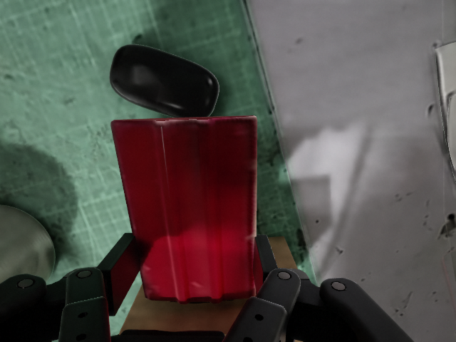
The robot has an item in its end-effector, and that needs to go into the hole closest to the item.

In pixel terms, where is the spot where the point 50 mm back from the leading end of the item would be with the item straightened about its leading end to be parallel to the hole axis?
[188, 218]
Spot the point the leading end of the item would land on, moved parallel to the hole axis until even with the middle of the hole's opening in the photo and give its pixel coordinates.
[201, 307]
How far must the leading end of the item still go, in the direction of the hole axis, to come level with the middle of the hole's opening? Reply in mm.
4.0 mm
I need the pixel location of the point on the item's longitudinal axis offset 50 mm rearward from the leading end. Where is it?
[193, 226]
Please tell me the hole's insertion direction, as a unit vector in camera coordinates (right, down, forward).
[0.10, 0.97, 0.23]
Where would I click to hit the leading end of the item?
[200, 301]
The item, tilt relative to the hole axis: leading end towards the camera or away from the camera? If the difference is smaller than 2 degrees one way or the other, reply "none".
Away
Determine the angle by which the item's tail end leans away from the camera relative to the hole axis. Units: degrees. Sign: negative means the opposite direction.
-12
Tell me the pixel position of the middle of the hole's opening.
[213, 297]
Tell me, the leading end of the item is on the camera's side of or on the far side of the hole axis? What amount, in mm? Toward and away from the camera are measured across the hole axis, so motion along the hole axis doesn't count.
Camera's side, 6.1 mm
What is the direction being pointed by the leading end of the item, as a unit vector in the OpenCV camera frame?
[0.03, 0.91, 0.41]
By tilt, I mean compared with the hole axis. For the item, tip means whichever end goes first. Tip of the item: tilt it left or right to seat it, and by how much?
Right by 2°
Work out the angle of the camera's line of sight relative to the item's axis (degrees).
42 degrees
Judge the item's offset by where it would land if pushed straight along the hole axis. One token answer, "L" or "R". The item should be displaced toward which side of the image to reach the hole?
R
